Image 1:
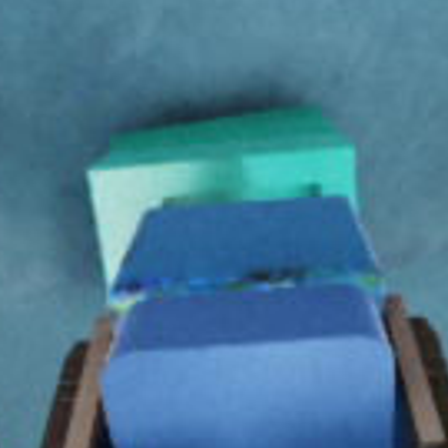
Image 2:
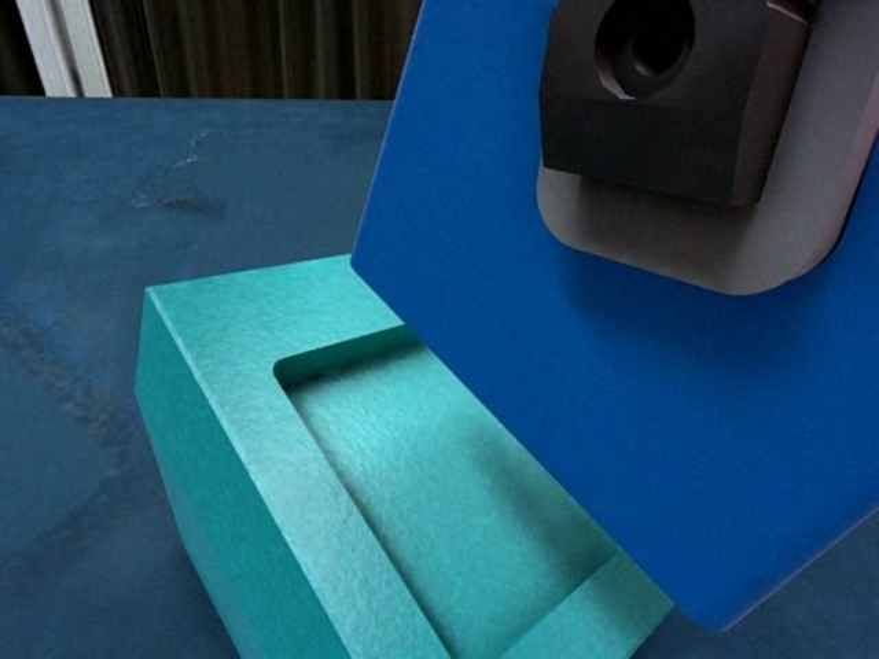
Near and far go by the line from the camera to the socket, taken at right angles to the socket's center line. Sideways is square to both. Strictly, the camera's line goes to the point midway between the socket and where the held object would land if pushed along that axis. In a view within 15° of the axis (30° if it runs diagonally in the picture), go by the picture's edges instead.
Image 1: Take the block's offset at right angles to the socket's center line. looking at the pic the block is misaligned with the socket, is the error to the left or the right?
to the right
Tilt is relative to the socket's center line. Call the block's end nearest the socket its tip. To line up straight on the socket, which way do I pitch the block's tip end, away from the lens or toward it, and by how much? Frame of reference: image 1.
Away from the lens, 8°
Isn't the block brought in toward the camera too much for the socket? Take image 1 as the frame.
Yes
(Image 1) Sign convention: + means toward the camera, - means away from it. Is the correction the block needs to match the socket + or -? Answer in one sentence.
The correction is -.
